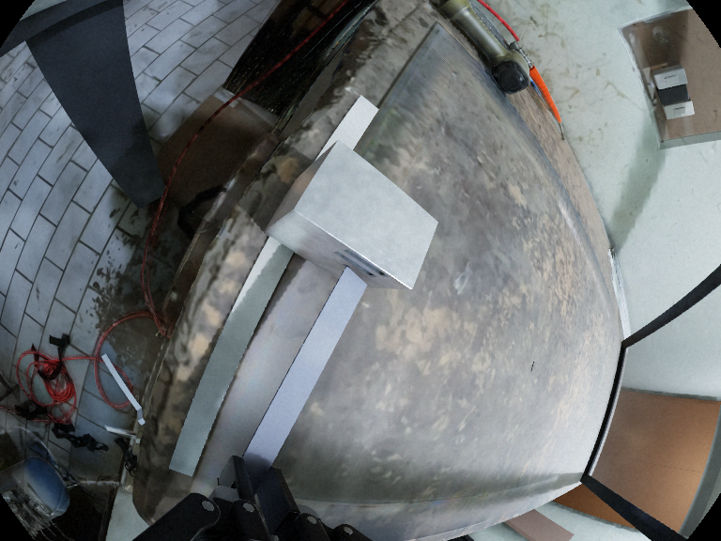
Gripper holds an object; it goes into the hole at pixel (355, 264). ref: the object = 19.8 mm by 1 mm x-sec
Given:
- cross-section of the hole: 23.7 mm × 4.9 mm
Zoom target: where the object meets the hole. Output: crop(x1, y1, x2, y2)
crop(250, 200, 440, 390)
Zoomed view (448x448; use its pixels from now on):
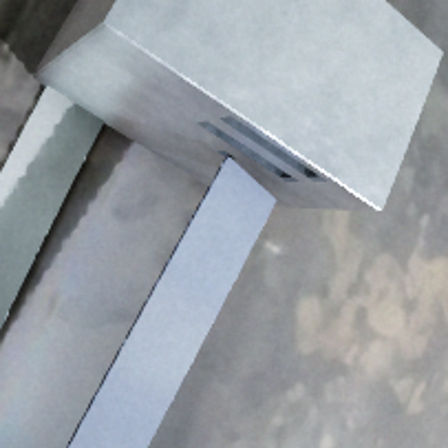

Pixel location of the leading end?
(252, 178)

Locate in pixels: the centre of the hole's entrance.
(249, 152)

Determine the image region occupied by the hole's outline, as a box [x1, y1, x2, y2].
[204, 126, 292, 177]

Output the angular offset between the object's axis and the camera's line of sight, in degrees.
71

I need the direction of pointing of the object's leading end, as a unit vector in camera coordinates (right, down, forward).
[0.44, -0.82, 0.35]

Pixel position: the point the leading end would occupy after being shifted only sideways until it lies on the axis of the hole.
(244, 162)

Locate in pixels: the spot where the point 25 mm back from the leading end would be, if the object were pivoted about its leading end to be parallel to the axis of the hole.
(209, 270)

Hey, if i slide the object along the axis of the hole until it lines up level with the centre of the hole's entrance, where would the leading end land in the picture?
(256, 169)

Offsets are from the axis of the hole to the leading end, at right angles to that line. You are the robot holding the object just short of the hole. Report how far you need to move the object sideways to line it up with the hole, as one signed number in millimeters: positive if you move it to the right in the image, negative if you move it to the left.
-3.3 mm

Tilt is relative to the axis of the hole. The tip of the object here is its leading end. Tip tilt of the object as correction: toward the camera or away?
As correction, the tip should be tilted 5° toward the camera.

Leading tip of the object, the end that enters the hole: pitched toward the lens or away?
Away

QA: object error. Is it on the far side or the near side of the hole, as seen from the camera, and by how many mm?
Far side, 10.1 mm

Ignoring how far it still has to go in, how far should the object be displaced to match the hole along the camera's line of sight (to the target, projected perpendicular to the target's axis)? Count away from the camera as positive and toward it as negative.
-10.1 mm

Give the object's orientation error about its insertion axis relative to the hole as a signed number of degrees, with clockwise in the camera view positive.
12°

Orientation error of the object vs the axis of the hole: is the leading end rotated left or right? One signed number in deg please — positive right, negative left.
3

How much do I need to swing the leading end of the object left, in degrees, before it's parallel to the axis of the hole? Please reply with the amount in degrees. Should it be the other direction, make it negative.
3
